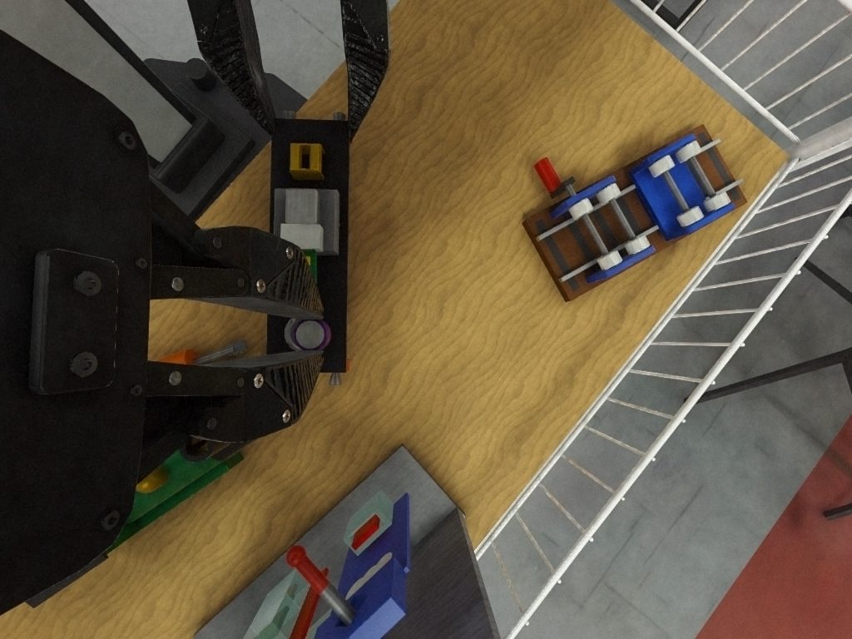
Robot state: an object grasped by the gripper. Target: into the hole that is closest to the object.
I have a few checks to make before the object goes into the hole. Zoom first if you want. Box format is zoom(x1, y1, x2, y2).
zoom(250, 260, 380, 390)
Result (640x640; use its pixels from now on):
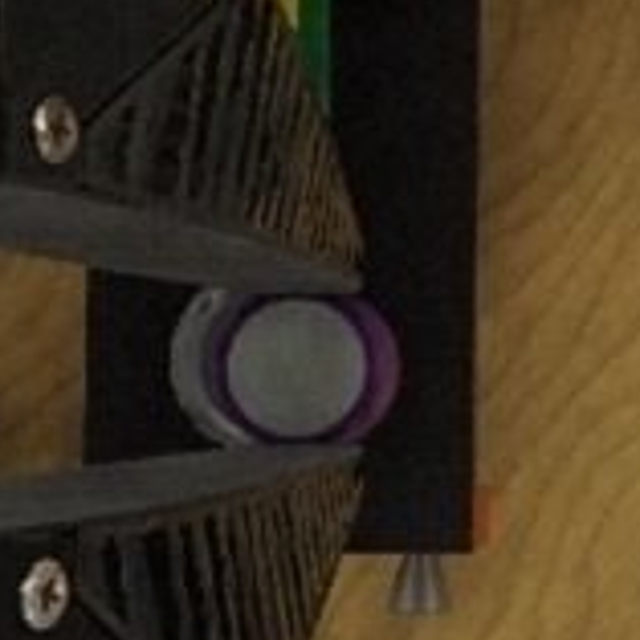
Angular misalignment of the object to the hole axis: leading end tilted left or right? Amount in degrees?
0°
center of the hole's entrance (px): [266, 359]
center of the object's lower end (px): [319, 368]
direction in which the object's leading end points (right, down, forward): [-0.04, 0.05, 1.00]
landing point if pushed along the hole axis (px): [351, 368]
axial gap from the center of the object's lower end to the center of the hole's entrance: 15.8 mm
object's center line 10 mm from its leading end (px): [296, 367]
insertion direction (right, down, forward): [-0.05, 0.04, 1.00]
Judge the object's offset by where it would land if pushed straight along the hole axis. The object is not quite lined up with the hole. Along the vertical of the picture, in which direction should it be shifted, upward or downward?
Upward
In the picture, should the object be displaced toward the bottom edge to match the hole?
No
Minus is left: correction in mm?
-10.1 mm
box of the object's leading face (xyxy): [238, 288, 399, 448]
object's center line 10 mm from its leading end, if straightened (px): [296, 368]
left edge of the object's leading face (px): [238, 368]
